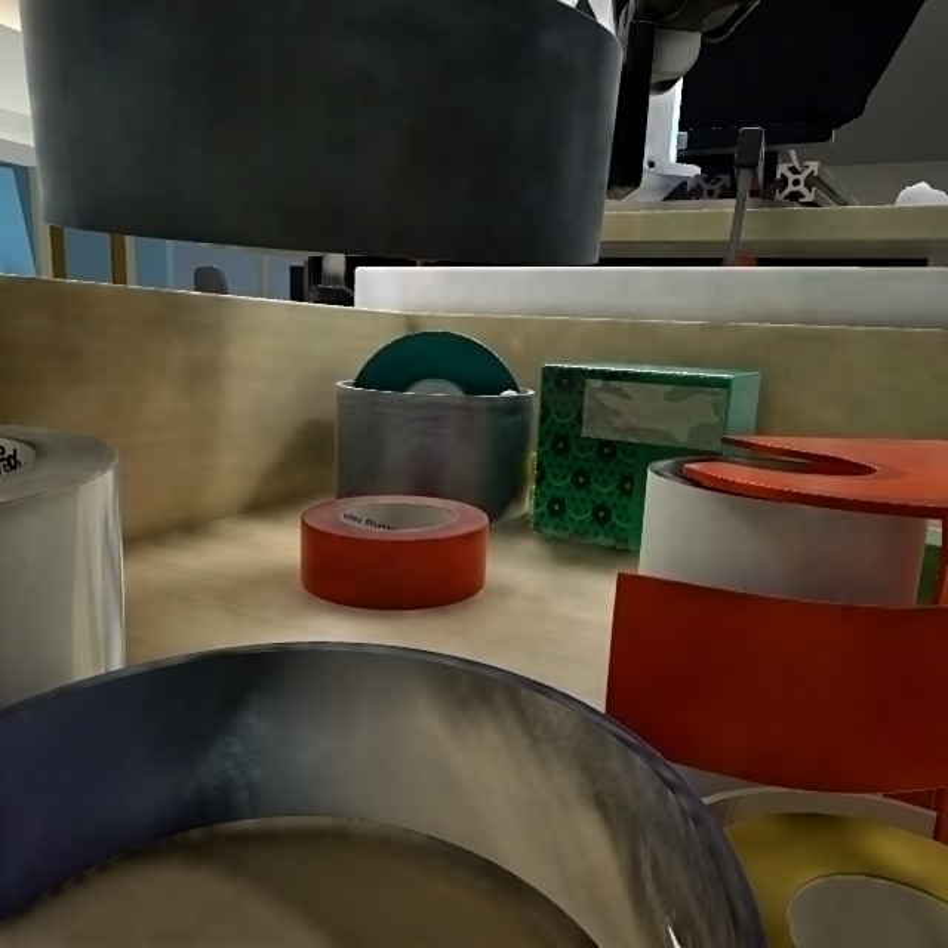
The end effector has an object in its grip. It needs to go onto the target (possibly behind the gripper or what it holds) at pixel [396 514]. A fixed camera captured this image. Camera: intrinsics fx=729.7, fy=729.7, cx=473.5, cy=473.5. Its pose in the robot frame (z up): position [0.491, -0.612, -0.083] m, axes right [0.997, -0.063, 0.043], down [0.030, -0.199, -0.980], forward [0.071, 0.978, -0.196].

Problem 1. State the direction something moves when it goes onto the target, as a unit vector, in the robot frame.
[0.00, 0.00, -1.00]
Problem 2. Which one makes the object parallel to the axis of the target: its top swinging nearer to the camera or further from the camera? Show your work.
Leading end at (339, 241)
30 mm back along its center line: (341, 120)
If it were straight, that would be at (340, 123)
The difference has a component of 4.1 px nearer to the camera
At about 1.03 px/mm, that's 4.1 / 1.03 = 4.0 mm
Its top leans asin(4.0 / 30) = 8° that way, so its leading end points further from the camera
=> Further
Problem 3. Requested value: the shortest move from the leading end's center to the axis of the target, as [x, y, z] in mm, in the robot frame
[17.2, -5.0, 0.0]
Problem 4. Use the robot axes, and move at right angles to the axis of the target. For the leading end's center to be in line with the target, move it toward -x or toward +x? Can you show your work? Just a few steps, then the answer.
Move to the right ≈ 16.7 mm, along [1.00, 0.08, 0.00]
Move further from the camera ≈ -6.3 mm, along [-0.08, 1.00, 0.00]
x: 16.7 × 1.0 + -6.3 × -0.08 = 17.2 mm
=> +x
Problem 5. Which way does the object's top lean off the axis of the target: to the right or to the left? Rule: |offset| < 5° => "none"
none
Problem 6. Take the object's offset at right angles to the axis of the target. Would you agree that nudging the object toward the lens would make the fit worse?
No
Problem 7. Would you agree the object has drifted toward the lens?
No
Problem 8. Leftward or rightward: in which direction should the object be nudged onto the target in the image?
Rightward
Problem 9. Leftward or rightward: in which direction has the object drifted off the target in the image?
Leftward
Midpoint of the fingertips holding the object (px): (542, 189)
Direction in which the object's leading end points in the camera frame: [-0.08, 0.94, 0.32]
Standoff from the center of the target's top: 74.9 mm
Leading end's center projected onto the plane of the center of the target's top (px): (337, 508)
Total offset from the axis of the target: 17.9 mm
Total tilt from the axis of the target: 8°
